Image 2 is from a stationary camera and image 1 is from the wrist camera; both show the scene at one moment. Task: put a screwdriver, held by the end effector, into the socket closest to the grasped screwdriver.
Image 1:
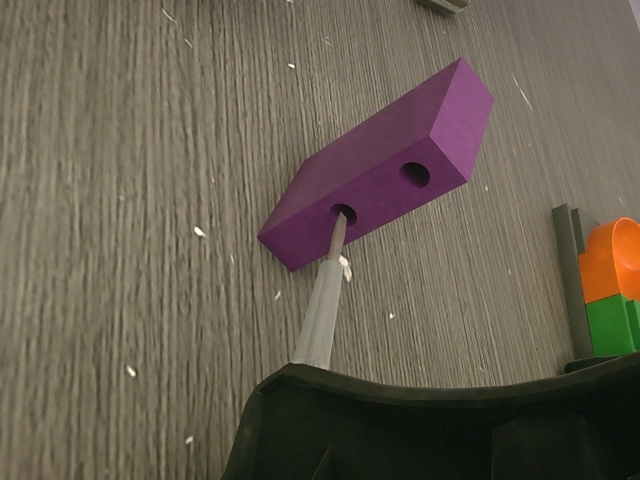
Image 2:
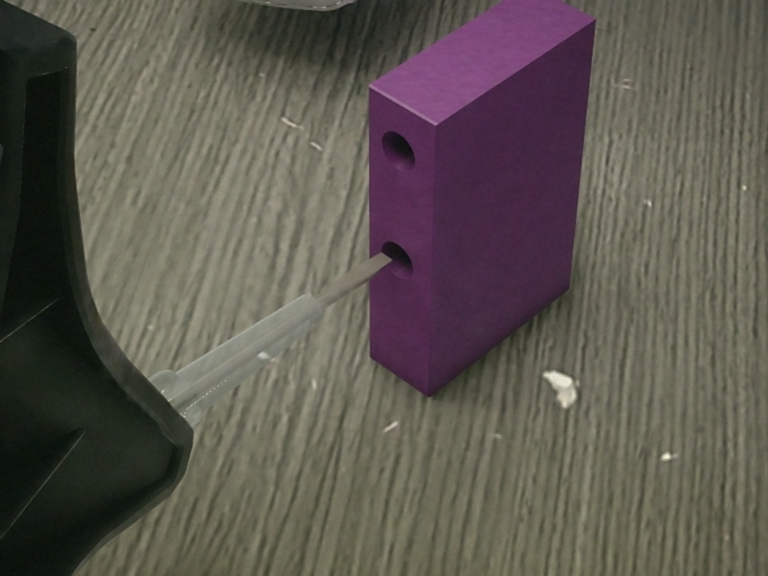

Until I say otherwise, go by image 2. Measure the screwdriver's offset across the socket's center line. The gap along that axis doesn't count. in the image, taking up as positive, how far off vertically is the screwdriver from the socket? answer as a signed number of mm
+1.7 mm
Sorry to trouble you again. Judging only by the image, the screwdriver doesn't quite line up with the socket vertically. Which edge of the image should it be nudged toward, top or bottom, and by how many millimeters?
Bottom, 1.7 mm
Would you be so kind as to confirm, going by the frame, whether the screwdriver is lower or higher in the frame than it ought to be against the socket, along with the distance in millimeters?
Higher, 1.7 mm
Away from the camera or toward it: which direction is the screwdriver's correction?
Away from the camera.
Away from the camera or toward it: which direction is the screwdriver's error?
Toward the camera.
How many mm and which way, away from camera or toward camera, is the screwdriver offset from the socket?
0.9 mm toward the camera.
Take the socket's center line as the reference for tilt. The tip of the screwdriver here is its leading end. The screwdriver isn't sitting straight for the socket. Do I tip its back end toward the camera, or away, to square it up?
Away
